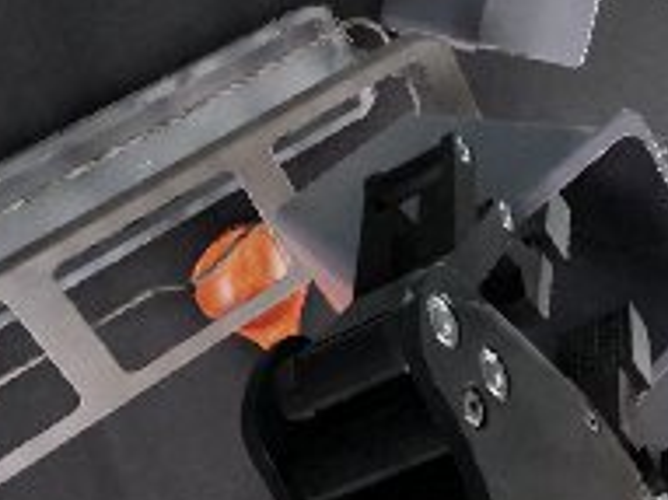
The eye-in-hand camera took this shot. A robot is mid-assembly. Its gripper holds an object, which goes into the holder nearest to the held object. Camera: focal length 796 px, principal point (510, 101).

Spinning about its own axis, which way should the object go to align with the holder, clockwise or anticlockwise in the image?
It should go clockwise.
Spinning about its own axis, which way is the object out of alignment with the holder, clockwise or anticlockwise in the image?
It's out anticlockwise.
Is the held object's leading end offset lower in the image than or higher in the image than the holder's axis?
Lower
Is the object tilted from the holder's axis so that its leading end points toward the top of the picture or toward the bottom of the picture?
Down
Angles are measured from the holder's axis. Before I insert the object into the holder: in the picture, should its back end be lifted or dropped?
Dropped
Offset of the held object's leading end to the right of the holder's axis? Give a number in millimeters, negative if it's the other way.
-9.4
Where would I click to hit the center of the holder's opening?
(373, 152)
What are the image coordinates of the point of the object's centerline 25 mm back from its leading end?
(407, 224)
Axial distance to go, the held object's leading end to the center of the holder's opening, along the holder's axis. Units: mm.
Can't tell exactly at this size: about 14 to 44 mm. A closer look would settle it.
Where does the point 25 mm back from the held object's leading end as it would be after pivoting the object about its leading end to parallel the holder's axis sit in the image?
(407, 235)
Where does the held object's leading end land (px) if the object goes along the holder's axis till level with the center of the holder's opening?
(349, 185)
